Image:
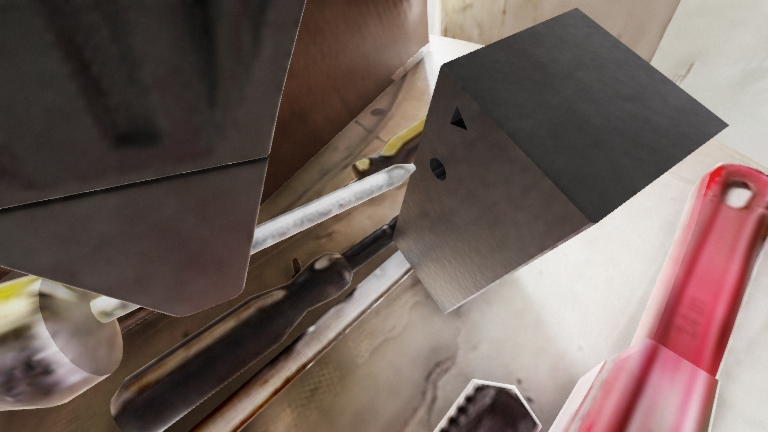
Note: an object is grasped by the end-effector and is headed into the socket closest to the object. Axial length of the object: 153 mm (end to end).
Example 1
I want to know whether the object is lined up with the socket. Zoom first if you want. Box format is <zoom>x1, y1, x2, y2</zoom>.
<zoom>330, 90, 500, 260</zoom>
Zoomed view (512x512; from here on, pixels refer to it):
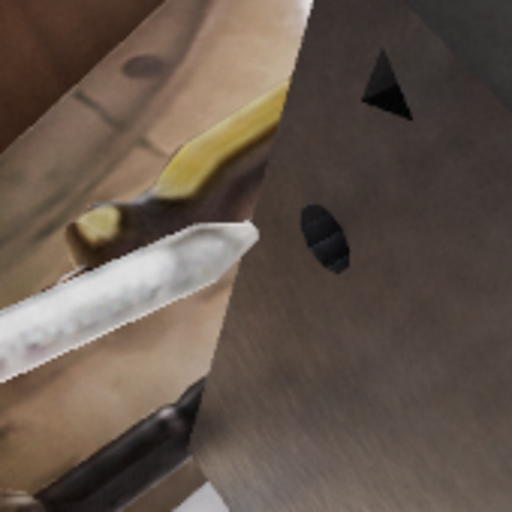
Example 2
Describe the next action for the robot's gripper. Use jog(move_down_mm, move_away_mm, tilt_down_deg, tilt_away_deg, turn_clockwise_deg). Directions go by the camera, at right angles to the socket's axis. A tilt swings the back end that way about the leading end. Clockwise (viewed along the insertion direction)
jog(3.1, 3.3, 3, 3, 0)
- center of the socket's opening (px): (324, 238)
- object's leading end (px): (252, 232)
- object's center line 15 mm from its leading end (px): (83, 306)
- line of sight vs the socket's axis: 61 deg
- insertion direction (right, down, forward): [0.83, -0.47, 0.29]
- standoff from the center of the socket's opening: 7.2 mm
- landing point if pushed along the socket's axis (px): (325, 194)
